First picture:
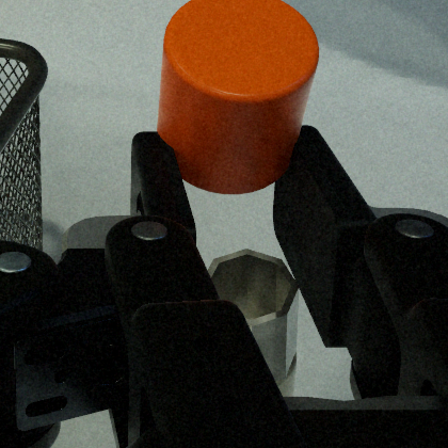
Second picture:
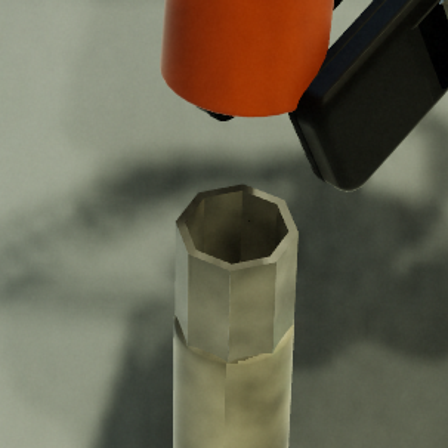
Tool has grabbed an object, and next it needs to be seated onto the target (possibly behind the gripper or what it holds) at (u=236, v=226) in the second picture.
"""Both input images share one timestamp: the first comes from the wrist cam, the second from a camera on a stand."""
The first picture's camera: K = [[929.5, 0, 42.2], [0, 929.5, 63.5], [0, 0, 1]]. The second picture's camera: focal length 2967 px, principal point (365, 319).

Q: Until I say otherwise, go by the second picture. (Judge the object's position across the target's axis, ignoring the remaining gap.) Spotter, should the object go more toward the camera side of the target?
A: No
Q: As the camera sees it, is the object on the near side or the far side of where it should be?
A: the near side
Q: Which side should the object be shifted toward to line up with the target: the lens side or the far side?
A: the far side
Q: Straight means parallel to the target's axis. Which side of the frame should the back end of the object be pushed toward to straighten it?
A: Left
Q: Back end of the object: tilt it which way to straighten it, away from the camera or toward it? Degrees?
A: Toward the camera, 12°
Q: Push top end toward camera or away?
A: toward
